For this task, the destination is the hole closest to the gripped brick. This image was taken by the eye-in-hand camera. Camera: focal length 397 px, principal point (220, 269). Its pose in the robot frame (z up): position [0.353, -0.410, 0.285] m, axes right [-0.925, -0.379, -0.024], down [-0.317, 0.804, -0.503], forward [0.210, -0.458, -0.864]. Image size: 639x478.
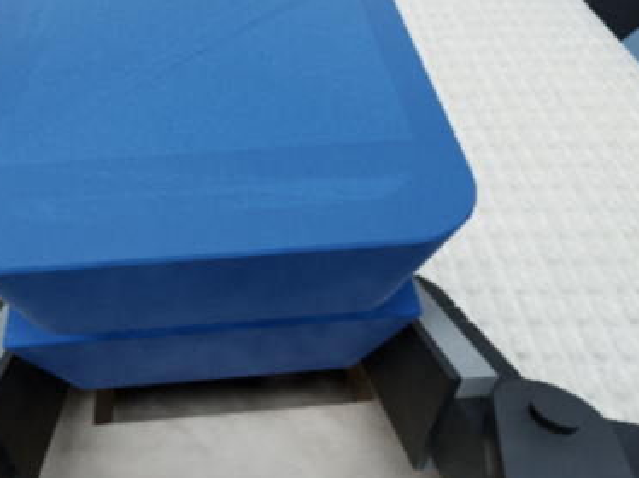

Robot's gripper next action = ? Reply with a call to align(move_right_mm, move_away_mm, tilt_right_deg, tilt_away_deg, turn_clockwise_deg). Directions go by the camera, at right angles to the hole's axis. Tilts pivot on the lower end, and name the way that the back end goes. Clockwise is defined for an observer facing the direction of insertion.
align(3.3, -7.1, -1, 4, 0)
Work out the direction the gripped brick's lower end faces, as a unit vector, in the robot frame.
[0.05, -0.06, -1.00]
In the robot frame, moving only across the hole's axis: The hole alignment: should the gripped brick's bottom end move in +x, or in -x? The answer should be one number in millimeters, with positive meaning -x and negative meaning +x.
6.0
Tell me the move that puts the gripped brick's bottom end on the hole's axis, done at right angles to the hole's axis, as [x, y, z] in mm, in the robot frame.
[-6.0, 5.0, 0.0]
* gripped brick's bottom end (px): (209, 259)
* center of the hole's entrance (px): (223, 288)
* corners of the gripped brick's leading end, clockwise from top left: (96, 173), (305, 160), (352, 367), (82, 390)
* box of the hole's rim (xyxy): [93, 188, 375, 425]
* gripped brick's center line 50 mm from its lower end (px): (200, 108)
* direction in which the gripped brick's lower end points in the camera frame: [0.00, 0.44, 0.90]
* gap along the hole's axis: 3.7 mm
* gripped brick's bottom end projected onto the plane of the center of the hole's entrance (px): (209, 266)
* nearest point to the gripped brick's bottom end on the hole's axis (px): (223, 281)
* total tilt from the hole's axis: 5°
